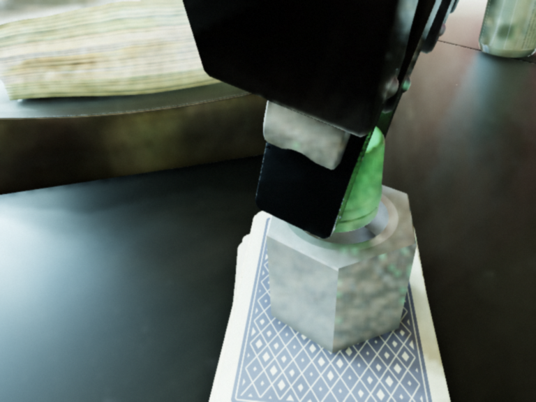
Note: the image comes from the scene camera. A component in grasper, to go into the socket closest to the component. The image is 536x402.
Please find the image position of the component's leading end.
(333, 205)
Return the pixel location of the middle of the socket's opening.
(340, 212)
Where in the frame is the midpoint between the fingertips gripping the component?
(318, 187)
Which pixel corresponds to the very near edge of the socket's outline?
(338, 243)
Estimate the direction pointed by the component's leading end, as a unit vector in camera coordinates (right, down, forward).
[0.07, 0.81, 0.58]
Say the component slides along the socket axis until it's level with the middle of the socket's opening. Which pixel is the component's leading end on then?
(333, 208)
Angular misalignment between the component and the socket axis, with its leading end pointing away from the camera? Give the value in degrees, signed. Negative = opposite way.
-1
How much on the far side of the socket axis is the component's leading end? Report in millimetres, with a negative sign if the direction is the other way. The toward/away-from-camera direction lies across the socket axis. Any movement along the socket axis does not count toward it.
1.5
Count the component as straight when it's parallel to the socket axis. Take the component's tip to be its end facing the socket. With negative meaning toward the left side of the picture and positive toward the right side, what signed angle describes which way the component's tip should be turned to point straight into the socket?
-2°
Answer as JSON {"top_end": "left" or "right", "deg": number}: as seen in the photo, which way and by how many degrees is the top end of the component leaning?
{"top_end": "left", "deg": 2}
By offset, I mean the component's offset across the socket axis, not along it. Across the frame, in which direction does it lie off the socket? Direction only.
left
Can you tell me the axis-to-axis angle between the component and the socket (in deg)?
2°
